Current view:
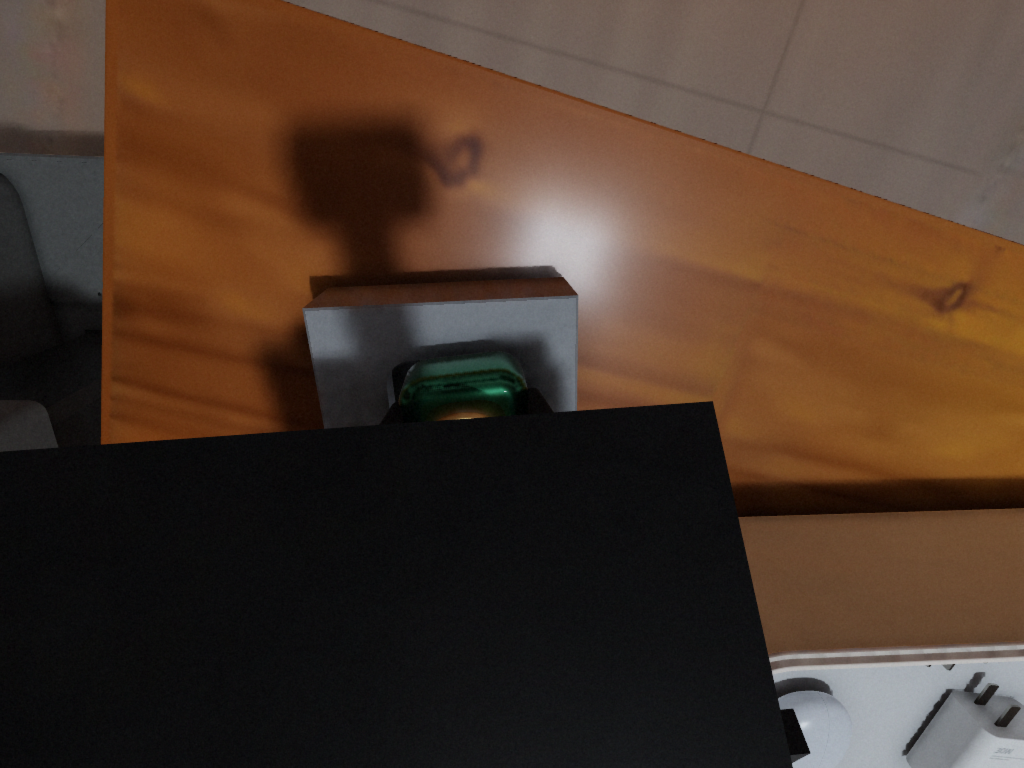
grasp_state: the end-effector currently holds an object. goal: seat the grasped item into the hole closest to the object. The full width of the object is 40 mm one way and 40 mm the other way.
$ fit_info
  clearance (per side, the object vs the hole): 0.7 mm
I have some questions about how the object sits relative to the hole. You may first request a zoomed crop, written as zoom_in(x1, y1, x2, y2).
zoom_in(320, 240, 570, 490)
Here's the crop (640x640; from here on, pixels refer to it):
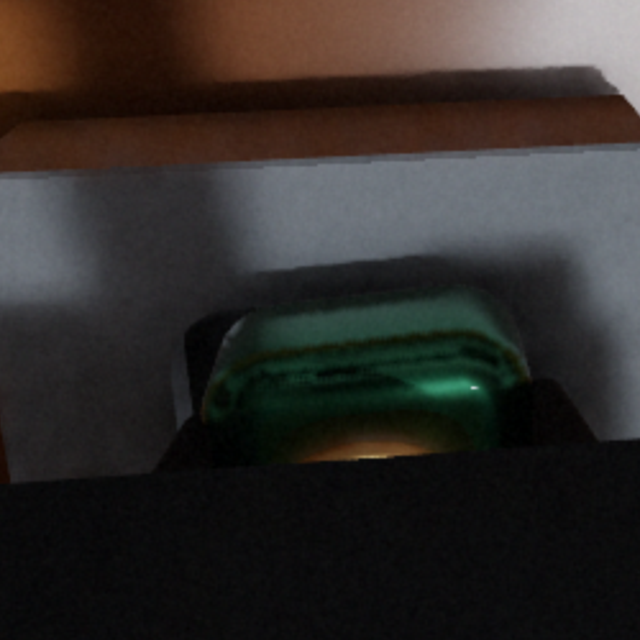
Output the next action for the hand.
Turn the object 4° clockwise, as seen from its tail end. Move the object 6.6 mm to the left and 4.5 mm further from the camera. Then guide it straight in.
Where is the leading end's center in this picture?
(381, 426)
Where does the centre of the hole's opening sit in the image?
(331, 445)
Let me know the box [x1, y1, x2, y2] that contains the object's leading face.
[213, 274, 535, 567]
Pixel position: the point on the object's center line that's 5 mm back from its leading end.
(380, 441)
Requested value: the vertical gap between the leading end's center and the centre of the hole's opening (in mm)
2.3
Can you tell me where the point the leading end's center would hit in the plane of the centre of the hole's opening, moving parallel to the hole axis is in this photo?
(381, 419)
